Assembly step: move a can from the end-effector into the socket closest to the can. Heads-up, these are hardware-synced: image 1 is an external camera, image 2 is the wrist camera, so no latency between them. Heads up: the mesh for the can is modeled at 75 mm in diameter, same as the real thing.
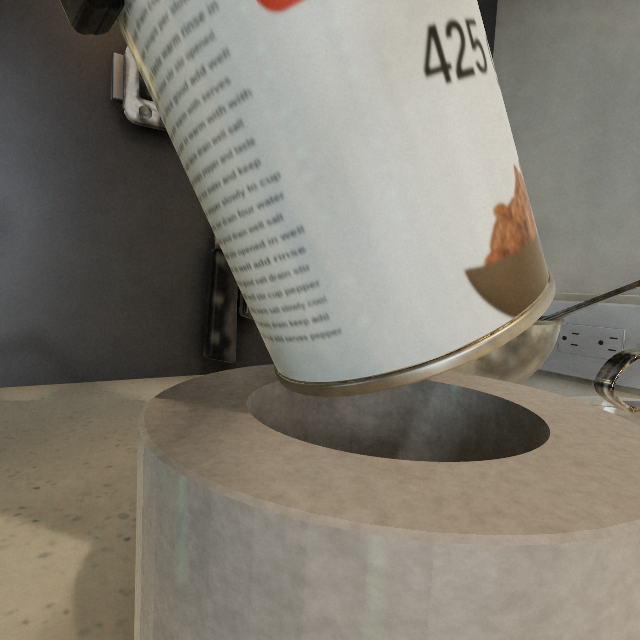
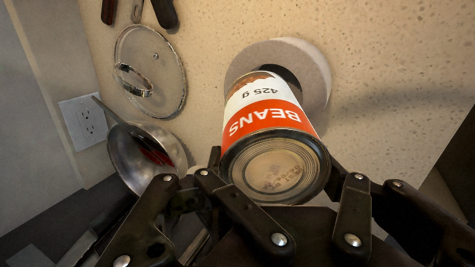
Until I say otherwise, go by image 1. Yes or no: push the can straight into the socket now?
No. Tilt the can's tail end 22 deg right and 16 deg to the far side, pivoting on its leading end. Move the can 2 mm left and 5 mm to the near side. Then push it straight in.
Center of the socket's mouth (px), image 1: (390, 404)
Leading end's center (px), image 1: (403, 321)
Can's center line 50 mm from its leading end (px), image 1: (337, 139)
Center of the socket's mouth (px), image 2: (269, 97)
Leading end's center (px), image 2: (258, 103)
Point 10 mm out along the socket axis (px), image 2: (266, 99)
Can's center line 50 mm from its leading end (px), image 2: (263, 127)
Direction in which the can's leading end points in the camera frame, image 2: [-0.01, -0.55, 0.84]
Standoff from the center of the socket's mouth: 22 mm
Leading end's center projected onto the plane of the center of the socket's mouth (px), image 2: (265, 98)
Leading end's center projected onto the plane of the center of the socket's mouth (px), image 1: (398, 399)
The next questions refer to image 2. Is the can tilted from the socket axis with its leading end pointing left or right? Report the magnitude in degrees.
Left, 26 deg
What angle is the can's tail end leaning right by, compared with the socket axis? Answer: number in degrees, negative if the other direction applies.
26
